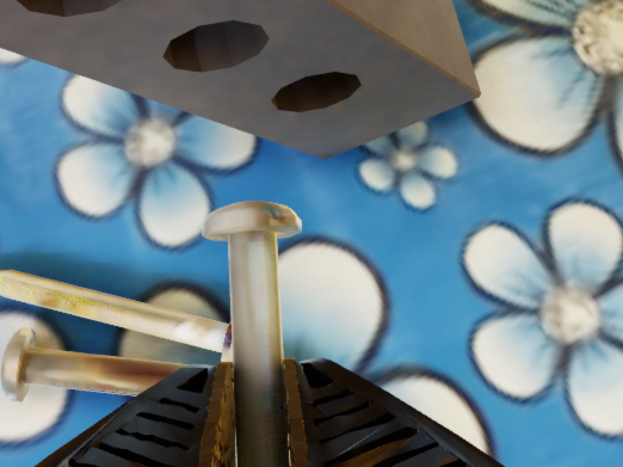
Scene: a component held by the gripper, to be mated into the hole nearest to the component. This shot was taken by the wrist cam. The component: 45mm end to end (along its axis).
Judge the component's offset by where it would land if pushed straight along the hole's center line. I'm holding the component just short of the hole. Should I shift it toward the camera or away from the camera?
I should shift it toward the camera.

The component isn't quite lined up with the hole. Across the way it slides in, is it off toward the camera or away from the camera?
away

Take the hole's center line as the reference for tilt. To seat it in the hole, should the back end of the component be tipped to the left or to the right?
right

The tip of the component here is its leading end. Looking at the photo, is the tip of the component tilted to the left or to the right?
To the right.

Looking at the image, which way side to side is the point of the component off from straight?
Right

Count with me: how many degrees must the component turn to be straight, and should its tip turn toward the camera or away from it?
5 degrees, away from the camera.

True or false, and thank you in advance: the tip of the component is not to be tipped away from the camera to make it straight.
False
